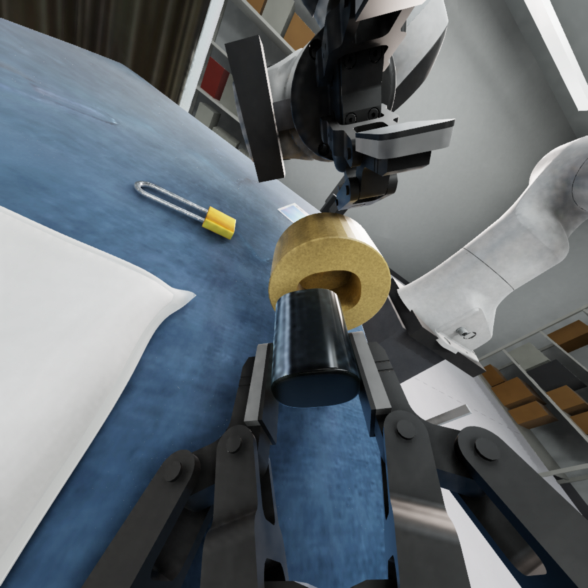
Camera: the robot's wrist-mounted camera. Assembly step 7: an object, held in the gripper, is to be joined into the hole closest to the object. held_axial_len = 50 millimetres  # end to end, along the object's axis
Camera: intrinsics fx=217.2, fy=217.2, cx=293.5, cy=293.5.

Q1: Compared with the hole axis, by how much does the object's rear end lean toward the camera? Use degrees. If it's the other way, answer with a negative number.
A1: -2.4
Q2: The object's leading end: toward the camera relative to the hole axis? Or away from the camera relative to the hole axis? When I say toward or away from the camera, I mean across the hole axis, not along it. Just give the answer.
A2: away
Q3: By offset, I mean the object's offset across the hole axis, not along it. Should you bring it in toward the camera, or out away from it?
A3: In toward the camera
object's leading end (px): [308, 309]
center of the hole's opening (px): [328, 294]
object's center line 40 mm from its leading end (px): [314, 371]
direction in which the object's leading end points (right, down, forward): [-0.02, -0.64, 0.77]
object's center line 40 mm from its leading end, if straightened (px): [312, 369]
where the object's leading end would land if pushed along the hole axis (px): [307, 298]
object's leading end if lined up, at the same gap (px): [330, 305]
